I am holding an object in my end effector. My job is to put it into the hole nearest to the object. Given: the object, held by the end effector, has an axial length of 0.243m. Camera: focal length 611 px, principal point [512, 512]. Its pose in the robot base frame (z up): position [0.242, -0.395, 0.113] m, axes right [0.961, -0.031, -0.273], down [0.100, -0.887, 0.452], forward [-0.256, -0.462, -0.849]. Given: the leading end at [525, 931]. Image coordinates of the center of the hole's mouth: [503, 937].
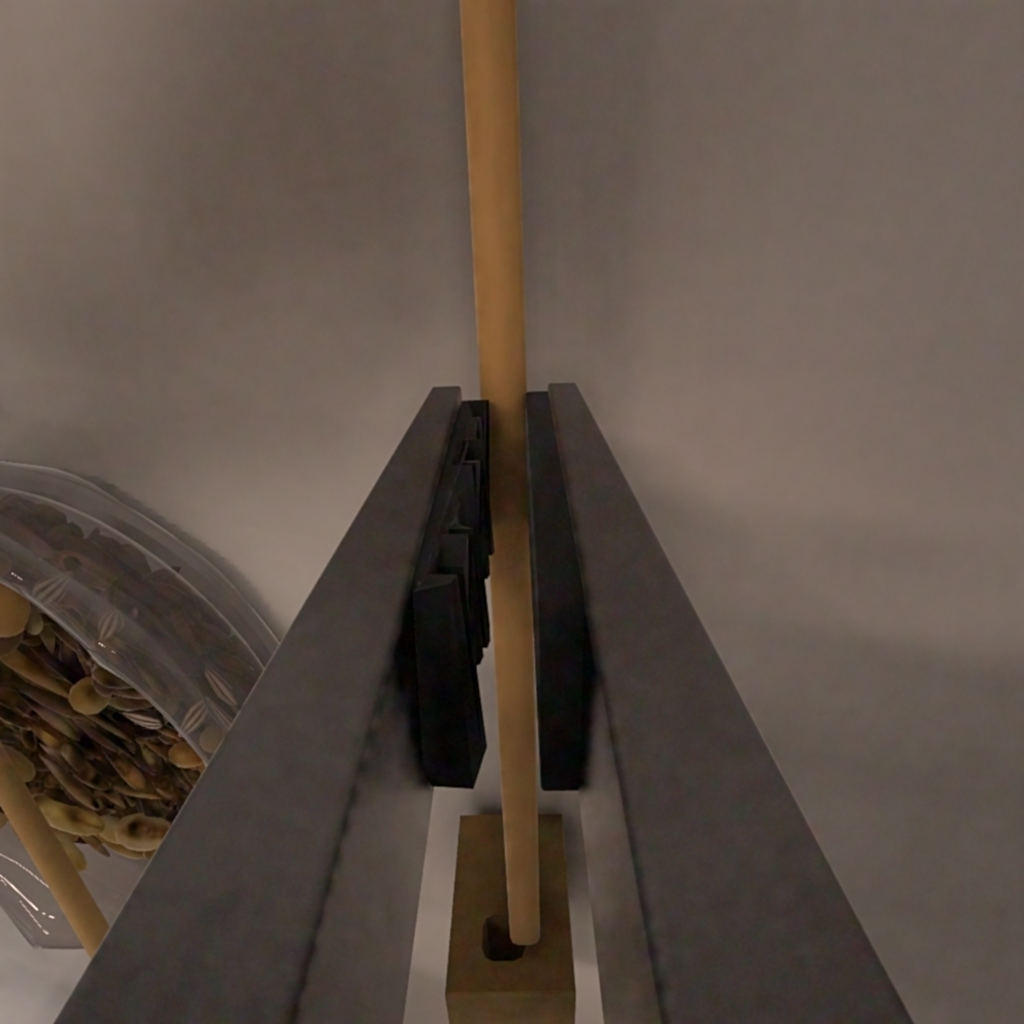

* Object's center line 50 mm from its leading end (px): [519, 790]
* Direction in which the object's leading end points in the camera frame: [0.03, 0.88, 0.47]
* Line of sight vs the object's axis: 27 degrees
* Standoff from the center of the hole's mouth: 2.2 mm
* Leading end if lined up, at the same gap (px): [503, 932]
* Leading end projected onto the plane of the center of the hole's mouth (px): [525, 936]
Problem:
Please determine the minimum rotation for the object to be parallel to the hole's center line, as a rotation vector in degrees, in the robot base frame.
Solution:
[-1, 0, 0]
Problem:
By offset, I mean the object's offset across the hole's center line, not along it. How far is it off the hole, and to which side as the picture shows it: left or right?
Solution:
5.1 mm to the right
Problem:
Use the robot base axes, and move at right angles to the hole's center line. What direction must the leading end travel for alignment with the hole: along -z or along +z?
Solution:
+z
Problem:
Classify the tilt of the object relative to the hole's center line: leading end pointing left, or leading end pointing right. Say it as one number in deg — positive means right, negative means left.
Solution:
0
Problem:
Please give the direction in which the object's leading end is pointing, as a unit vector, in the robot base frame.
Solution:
[0.00, -1.00, -0.01]
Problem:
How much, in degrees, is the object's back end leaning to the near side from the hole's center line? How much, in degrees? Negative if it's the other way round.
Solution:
1
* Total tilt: 1 degree
